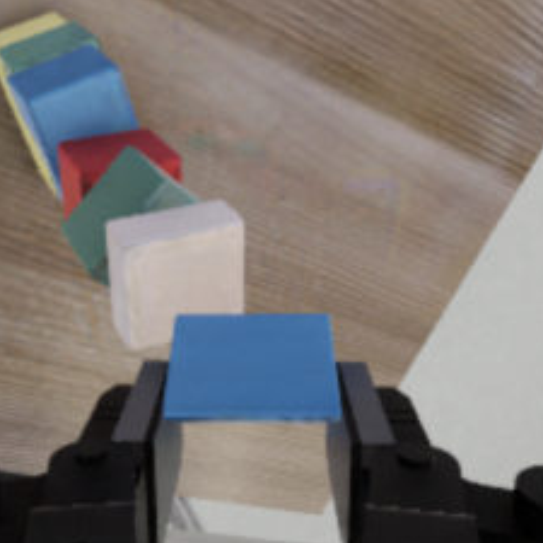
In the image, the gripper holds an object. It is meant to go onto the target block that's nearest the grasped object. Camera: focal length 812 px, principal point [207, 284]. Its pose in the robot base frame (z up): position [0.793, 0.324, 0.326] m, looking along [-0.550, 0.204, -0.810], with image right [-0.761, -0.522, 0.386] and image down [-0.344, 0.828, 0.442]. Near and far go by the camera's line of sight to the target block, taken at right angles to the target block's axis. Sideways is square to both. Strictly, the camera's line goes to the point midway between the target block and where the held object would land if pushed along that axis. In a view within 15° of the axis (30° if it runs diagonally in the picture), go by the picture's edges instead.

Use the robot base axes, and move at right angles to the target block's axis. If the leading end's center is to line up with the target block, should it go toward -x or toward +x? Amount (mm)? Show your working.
Move to the right ≈ -0.2 mm, along [-0.38, -0.92, 0.00]
Move away from the viewer ≈ 0.1 mm, along [-0.92, 0.38, 0.00]
x: -0.2 × -0.38 + 0.1 × -0.92 = 0.0 mm
Final answer: 0.0 mm
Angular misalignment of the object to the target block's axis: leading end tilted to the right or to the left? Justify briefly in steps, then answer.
Leading end at [253, 367]
20 mm back along its center line: [253, 438]
If it were straight, that would be at [301, 425]
The difference has a component of 45.8 px to the left
At about 5.53 px/mm, that's 45.8 / 5.53 = 8.3 mm
Its back end leans asin(8.3 / 20) = 25° that way, so its leading end points to the right
Final answer: Right
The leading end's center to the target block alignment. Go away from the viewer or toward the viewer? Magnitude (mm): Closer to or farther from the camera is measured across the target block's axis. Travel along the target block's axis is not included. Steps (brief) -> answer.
Leading end at [253, 367], target block at [187, 288]
Gap along the axis ≈ 36.2 mm
Pushed straight on, it lands at [188, 287]
Its miss has a component of 0.5 px toward the viewer
Scale that way ≈ 3.44 px/mm
Offset = 0.5 / 3.44 = 0.1 mm
Final answer: 0.1 mm away
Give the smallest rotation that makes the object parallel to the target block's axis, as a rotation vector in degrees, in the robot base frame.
[19, -18, 0]
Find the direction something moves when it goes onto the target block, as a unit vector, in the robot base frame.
[0.00, 0.00, -1.00]
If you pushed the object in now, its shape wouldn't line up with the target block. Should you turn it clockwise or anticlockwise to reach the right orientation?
Turn it clockwise.
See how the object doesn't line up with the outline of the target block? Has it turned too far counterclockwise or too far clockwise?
counterclockwise
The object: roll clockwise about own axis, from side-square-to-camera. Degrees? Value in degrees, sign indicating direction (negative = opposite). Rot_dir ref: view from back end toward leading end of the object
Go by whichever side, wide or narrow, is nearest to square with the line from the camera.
-2
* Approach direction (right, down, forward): [-0.39, -0.44, 0.81]
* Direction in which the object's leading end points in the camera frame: [0.06, -0.56, 0.83]
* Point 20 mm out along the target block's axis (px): [221, 329]
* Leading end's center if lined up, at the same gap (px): [253, 368]
